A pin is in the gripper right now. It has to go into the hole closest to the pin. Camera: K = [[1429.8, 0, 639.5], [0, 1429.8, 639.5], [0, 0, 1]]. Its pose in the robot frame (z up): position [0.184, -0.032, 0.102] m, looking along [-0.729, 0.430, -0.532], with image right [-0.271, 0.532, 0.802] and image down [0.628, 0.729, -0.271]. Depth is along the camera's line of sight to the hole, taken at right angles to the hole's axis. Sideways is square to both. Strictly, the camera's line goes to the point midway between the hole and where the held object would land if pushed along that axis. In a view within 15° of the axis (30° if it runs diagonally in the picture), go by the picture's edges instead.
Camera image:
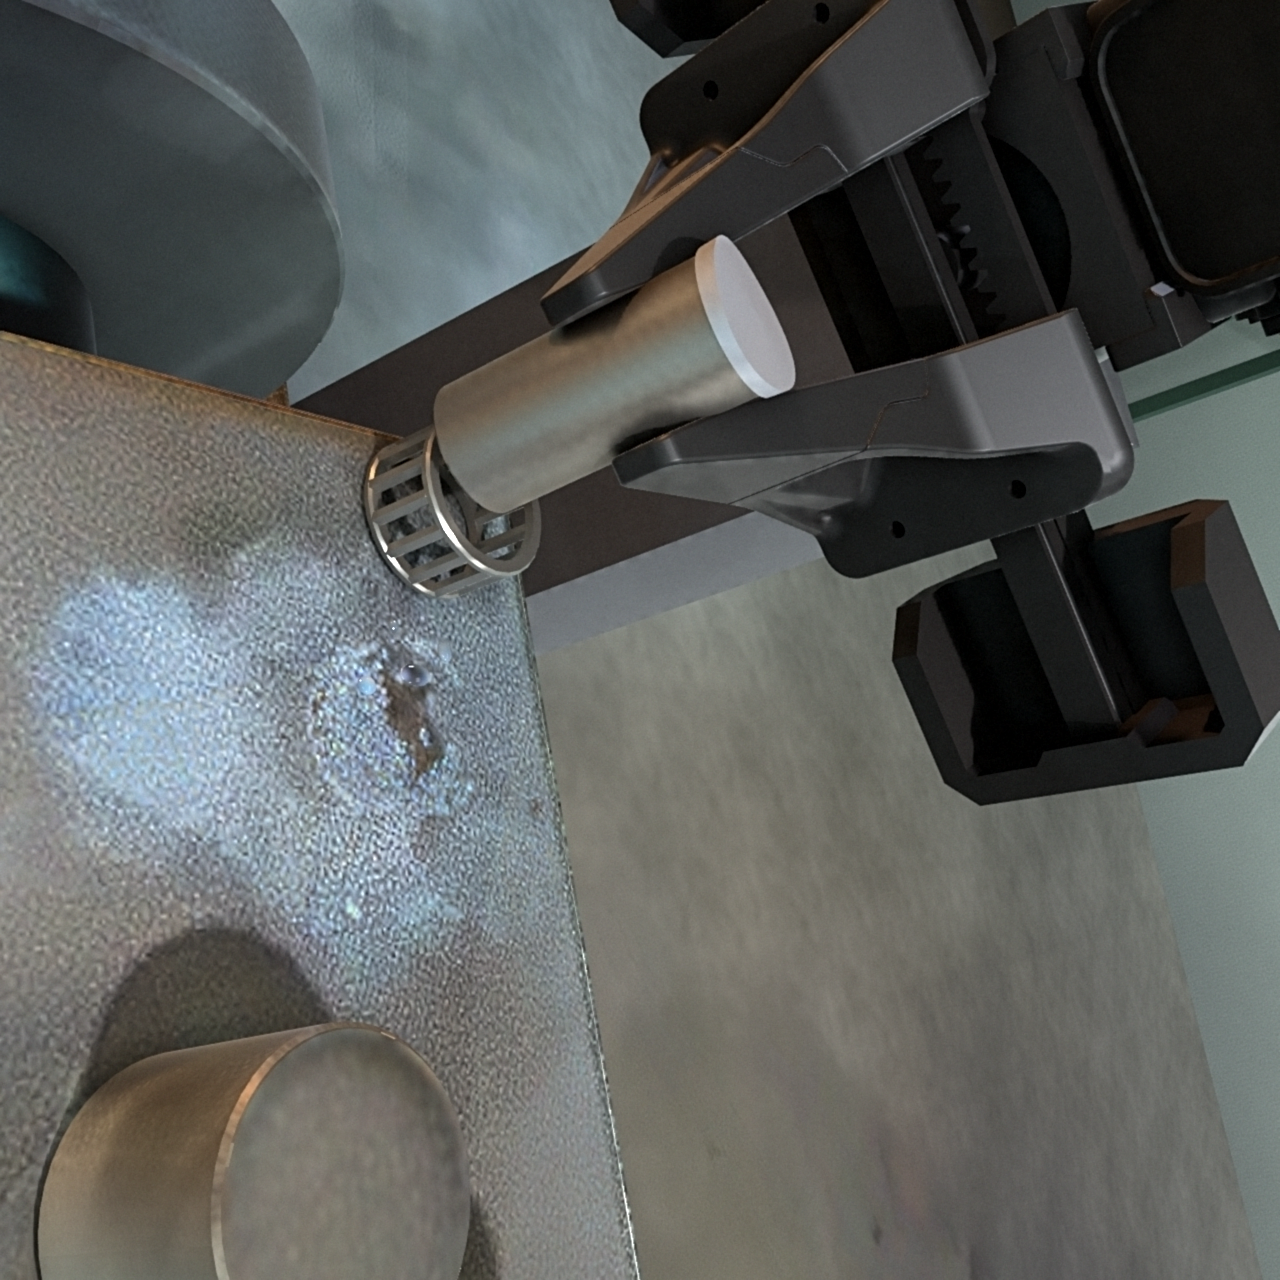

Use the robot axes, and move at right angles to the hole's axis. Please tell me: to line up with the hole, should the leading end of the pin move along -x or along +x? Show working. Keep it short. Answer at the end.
Move down in the image ≈ 6.5 mm, along [0.35, 0.94, 0.00]
Move farther from the camera ≈ 1.1 mm, along [-0.94, 0.35, 0.00]
x: 6.5 × 0.35 + 1.1 × -0.94 = 1.2 mm
So: +x

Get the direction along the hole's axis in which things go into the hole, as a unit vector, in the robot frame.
[0.00, 0.00, -1.00]

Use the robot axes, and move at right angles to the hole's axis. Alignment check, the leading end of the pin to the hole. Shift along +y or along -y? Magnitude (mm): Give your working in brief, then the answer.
Move down in the image ≈ 6.5 mm, along [0.35, 0.94, 0.00]
Move farther from the camera ≈ 1.1 mm, along [-0.94, 0.35, 0.00]
y: 6.5 × 0.94 + 1.1 × 0.35 = 6.5 mm
So: +y, 6.5 mm

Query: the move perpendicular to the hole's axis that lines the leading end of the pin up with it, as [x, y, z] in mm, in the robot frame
[1.2, 6.5, 0.0]

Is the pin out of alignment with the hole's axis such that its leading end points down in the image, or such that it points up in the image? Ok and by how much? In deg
down, 1°

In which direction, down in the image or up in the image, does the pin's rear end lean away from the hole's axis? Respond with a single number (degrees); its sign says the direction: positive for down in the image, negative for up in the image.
-1

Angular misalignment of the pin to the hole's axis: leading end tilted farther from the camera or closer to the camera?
closer

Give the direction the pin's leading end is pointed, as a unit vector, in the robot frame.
[0.13, -0.03, -0.99]

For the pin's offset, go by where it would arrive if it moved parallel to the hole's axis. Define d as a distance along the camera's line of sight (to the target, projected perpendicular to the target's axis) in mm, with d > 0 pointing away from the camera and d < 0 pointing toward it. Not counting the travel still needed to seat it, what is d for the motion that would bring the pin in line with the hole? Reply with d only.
1.1
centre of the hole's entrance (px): [487, 493]
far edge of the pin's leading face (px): [503, 438]
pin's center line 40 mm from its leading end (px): [716, 332]
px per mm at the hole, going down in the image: 6.9
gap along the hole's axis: 2.0 mm
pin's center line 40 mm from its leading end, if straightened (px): [705, 343]
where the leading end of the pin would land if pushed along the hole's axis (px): [464, 454]
